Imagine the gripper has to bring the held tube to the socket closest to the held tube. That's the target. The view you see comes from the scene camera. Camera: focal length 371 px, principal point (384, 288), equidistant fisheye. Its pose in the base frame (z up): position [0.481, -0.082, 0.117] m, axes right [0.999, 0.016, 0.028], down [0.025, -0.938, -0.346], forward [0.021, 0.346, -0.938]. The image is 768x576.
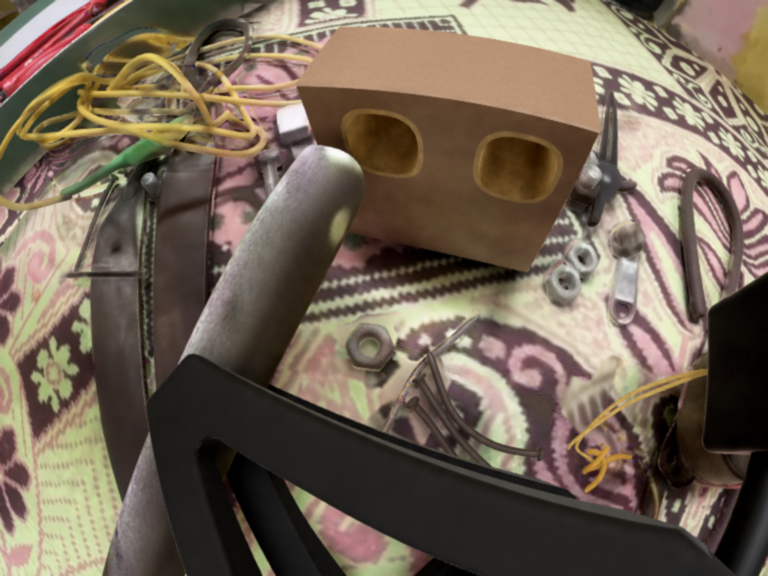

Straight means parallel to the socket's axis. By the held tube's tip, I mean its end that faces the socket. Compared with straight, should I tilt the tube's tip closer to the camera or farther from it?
Farther from the camera.

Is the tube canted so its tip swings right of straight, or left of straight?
Right

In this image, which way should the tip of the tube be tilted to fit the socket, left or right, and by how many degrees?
Left, 6.0 degrees

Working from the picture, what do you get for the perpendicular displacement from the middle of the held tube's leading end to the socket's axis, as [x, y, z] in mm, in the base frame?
[7.7, -2.2, 1.1]

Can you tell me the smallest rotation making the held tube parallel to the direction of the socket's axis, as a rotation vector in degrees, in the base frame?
[-1, 0, 7]

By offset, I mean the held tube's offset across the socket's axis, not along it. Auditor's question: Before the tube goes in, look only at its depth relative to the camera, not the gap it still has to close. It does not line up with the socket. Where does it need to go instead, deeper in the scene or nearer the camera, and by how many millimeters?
Nearer the camera, 3 mm

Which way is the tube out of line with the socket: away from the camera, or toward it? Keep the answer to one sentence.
It is out of line away from the camera.
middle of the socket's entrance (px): (382, 145)
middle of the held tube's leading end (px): (337, 170)
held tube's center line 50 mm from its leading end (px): (227, 370)
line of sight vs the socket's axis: 49.6 degrees
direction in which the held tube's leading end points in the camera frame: [0.40, -0.87, 0.31]
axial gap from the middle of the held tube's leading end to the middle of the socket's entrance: 9 mm
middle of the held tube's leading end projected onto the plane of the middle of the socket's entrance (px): (350, 142)
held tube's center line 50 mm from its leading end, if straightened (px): (250, 382)
